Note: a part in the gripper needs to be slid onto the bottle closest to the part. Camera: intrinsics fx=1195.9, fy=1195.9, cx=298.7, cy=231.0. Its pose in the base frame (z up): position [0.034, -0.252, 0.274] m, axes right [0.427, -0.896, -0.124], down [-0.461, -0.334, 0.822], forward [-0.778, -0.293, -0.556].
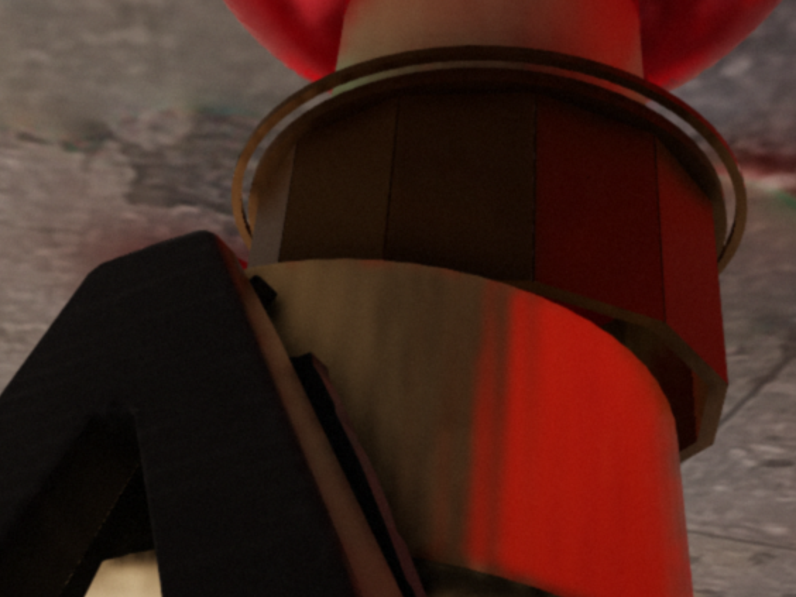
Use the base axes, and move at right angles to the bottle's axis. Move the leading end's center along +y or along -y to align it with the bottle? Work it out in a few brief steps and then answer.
Move right ≈ 7.3 mm, along [0.48, -0.88, 0.00]
Move farther from the camera ≈ 0.9 mm, along [-0.88, -0.48, 0.00]
y: 7.3 × -0.88 + 0.9 × -0.48 = -6.9 mm
Final answer: -y
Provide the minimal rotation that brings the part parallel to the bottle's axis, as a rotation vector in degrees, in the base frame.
[3, -4, 0]
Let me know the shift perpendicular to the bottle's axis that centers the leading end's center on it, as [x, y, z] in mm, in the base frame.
[2.8, -6.8, 0.0]
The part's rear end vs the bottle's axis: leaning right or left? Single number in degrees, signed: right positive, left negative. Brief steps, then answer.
Leading end at (383, 429)
10 mm back along its center line: (371, 539)
If it were straight, that would be at (372, 544)
The difference has a component of 1.3 px left
At about 12.58 px/mm, that's 1.3 / 12.58 = 0.1 mm
Its rear end leans asin(0.1 / 10) = 1° that way, so its leading end points right
Final answer: -1
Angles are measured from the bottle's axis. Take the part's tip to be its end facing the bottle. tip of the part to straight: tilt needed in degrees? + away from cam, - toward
-5°
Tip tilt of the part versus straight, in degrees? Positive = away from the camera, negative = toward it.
+5°
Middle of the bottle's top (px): (470, 408)
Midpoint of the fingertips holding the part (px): (346, 454)
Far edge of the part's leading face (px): (381, 550)
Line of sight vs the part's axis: 60°
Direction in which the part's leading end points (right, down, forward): [0.14, -0.77, 0.62]
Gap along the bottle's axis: 3.2 mm
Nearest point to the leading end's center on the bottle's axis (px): (469, 441)
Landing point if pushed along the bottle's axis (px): (386, 396)
